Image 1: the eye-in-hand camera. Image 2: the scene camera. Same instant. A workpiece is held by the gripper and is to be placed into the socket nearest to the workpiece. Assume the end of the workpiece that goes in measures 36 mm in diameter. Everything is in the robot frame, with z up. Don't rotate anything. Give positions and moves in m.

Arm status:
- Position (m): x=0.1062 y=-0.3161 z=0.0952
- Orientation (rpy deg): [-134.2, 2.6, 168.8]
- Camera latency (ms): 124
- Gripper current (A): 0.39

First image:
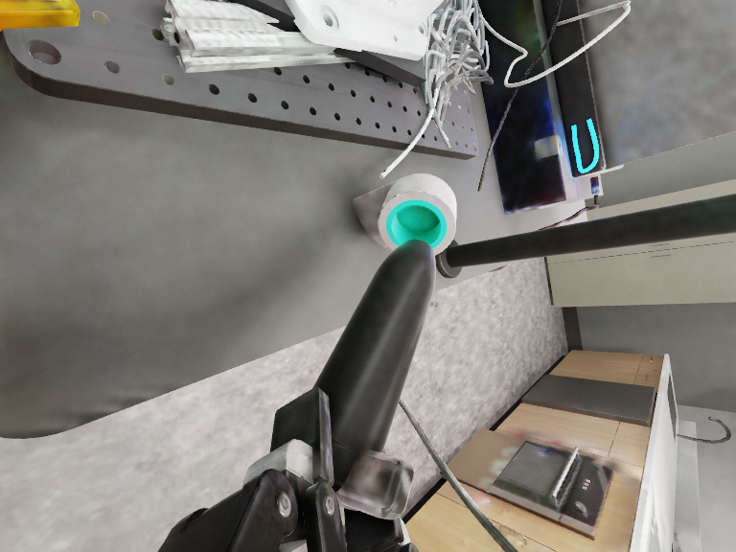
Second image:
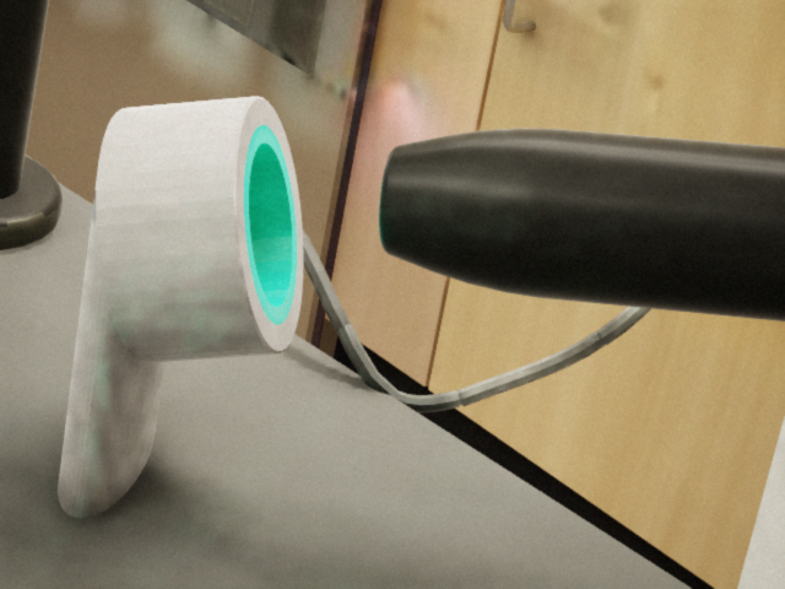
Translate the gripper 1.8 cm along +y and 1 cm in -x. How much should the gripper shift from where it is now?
x=-0.0100 y=0.0180 z=0.0000
